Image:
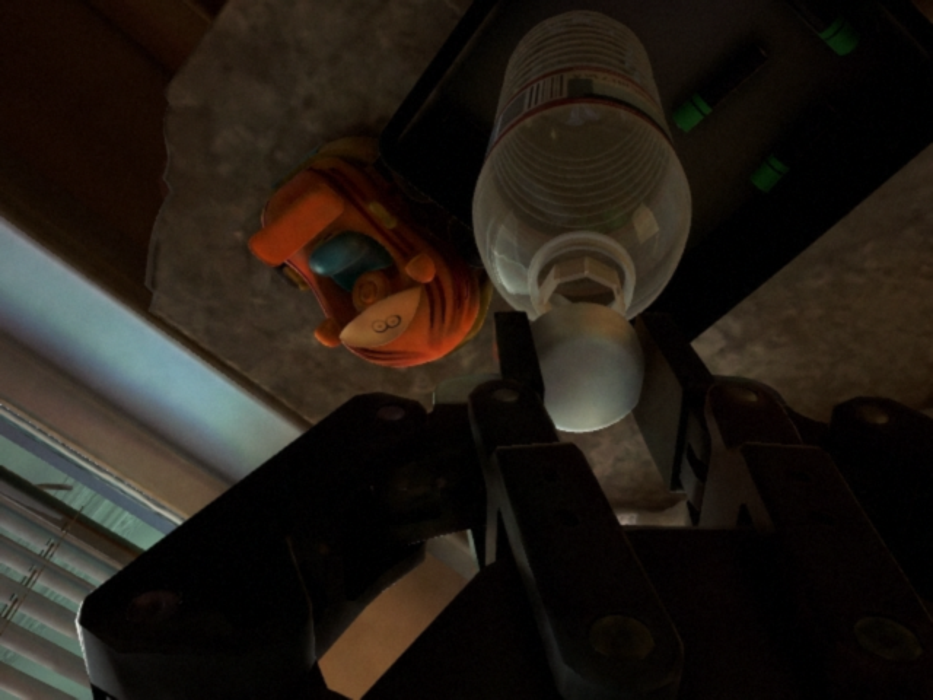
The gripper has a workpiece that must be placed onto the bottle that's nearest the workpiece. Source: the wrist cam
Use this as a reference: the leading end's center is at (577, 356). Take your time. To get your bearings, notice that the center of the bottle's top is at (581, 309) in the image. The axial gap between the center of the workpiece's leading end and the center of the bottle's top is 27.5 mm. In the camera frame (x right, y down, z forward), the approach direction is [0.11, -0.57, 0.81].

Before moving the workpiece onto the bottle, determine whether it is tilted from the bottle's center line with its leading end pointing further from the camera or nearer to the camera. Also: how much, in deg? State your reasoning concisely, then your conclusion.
Leading end at (577, 356)
10 mm back along its center line: (584, 382)
If it were straight, that would be at (577, 384)
The difference has a component of 2.0 px nearer to the camera
At about 3.86 px/mm, that's 2.0 / 3.86 = 0.5 mm
Its tail end leans asin(0.5 / 10) = 3° that way, so its leading end points further from the camera
Final answer: Further, 3°
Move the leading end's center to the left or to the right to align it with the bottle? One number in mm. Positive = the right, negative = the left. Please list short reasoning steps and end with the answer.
Leading end at (577, 356), bottle at (581, 309)
Gap along the axis ≈ 27.5 mm
Pushed straight on, it lands at (576, 291)
Its miss has a component of 4.9 px to the left
Scale that way ≈ 4.1 px/mm
Offset = 4.9 / 4.1 = 1.2 mm
Final answer: 1.2
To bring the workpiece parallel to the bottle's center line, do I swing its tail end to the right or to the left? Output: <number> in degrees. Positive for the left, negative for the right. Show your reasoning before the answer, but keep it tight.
Leading end at (577, 356)
10 mm back along its center line: (584, 382)
If it were straight, that would be at (577, 384)
The difference has a component of 6.6 px to the right
At about 4.91 px/mm, that's 6.6 / 4.91 = 1.3 mm
Its tail end leans asin(1.3 / 10) = 7° that way, so its leading end points to the left
Final answer: 7
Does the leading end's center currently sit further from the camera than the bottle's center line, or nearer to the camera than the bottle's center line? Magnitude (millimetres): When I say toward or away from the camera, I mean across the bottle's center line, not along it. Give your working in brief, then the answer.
Leading end at (577, 356), bottle at (581, 309)
Gap along the axis ≈ 27.5 mm
Pushed straight on, it lands at (576, 291)
Its miss has a component of 18.2 px nearer to the camera
Scale that way ≈ 3.47 px/mm
Offset = 18.2 / 3.47 = 5.2 mm
Final answer: Nearer, 5.2 mm
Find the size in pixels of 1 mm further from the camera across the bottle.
3.4
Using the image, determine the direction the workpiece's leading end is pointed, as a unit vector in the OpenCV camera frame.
[-0.02, -0.52, 0.85]
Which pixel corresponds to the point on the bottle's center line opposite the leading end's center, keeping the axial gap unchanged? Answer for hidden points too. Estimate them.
(583, 376)
